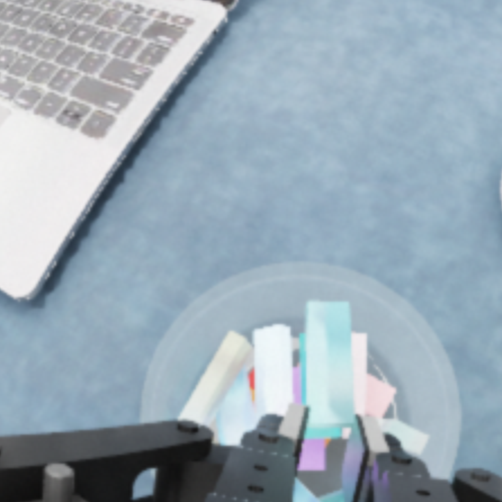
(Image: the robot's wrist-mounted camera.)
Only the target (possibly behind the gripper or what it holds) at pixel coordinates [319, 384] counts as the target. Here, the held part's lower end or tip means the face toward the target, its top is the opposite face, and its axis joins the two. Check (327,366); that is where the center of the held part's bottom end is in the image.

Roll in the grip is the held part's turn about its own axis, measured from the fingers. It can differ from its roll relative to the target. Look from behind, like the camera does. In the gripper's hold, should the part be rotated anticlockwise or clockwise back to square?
It should be rotated clockwise by 11.3 degrees.

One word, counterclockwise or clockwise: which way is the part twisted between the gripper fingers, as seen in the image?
counterclockwise

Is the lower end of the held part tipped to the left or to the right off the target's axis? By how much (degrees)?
Unclear from this view: somewhere between 17.0 degrees left and 11.0 degrees right. I'd look again from closer, or from another side.

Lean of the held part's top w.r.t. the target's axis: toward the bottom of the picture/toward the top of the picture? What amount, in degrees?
Can't tell exactly from this view: somewhere between 31.0 degrees up and 2.0 degrees up. A closer look or another angle would help.

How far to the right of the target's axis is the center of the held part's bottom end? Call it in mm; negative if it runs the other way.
1

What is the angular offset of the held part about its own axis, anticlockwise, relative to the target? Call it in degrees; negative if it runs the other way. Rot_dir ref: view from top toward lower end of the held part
-1.7

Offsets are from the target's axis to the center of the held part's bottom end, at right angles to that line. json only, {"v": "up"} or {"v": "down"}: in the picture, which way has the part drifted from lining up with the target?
{"v": "up"}

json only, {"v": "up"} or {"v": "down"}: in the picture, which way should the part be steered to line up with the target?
{"v": "down"}

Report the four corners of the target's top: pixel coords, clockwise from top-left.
(298,332), (336,331), (341,437), (302,439)

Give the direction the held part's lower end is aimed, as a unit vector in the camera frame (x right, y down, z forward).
[-0.10, 0.55, 0.83]

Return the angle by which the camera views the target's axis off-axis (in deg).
8.3 degrees

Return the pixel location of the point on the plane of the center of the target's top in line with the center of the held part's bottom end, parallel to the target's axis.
(322,379)
